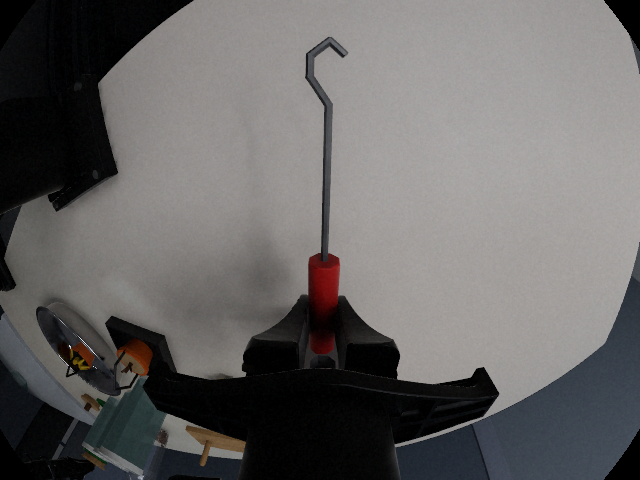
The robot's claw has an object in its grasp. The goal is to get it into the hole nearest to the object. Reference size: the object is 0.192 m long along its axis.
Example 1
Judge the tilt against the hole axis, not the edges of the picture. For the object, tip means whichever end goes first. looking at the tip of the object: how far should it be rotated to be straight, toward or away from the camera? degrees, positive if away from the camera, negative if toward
-1.6°
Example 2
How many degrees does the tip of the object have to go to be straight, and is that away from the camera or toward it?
1.6°, toward the camera
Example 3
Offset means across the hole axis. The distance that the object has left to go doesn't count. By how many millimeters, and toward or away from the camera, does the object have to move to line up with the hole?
3 mm toward the camera.
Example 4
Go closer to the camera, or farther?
Closer.
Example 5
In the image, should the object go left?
No
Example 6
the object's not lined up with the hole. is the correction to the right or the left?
to the right
